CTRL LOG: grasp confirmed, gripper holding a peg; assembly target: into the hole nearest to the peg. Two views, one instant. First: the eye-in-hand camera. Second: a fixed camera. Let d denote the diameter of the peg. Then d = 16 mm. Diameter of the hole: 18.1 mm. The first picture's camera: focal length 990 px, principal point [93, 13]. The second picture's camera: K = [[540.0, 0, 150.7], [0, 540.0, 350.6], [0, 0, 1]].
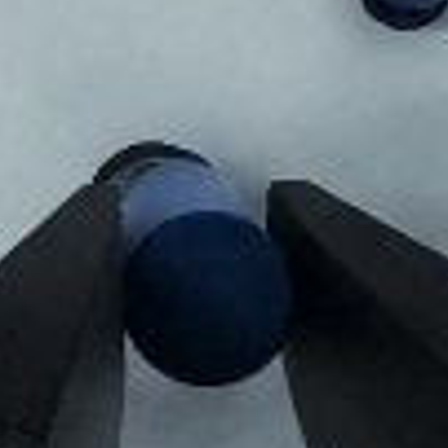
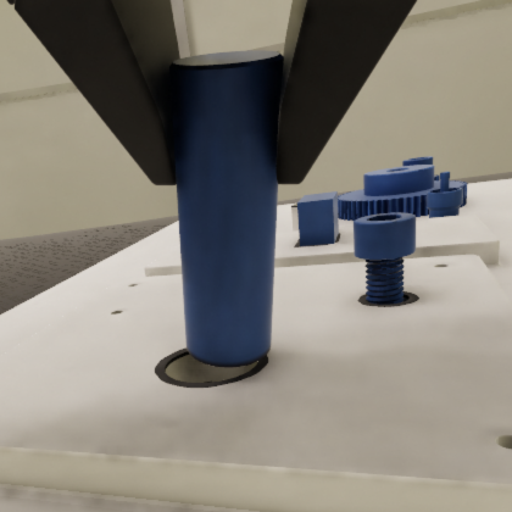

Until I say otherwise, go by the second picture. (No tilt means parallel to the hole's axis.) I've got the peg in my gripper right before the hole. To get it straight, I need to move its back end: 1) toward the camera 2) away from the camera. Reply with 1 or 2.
2

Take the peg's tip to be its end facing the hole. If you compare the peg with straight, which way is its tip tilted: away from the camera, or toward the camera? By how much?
Away from the camera, 13 degrees

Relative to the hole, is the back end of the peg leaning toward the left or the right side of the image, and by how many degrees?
Toward the right side, 5 degrees

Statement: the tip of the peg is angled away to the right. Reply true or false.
false

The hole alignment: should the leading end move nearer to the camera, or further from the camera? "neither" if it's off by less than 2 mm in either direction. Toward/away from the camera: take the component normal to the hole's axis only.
neither

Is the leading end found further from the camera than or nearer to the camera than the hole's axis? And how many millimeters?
Nearer, 0.3 mm

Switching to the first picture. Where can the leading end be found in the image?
[180, 216]

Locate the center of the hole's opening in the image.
[156, 219]

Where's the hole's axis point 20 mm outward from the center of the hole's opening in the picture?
[140, 211]

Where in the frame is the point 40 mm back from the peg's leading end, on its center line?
[201, 278]

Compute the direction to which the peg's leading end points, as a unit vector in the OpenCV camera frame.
[0.04, 0.05, 1.00]

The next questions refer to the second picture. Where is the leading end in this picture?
[228, 345]

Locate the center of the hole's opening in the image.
[210, 362]

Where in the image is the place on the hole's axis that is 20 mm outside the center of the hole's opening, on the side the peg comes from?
[197, 261]

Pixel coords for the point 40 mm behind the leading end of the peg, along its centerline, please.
[226, 122]

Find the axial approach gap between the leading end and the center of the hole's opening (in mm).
3.3 mm

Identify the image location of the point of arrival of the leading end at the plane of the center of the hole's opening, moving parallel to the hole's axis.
[230, 361]

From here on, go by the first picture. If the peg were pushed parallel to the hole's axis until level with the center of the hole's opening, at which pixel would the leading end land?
[182, 217]

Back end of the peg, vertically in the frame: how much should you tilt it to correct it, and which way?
12°, up

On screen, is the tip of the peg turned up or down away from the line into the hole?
up
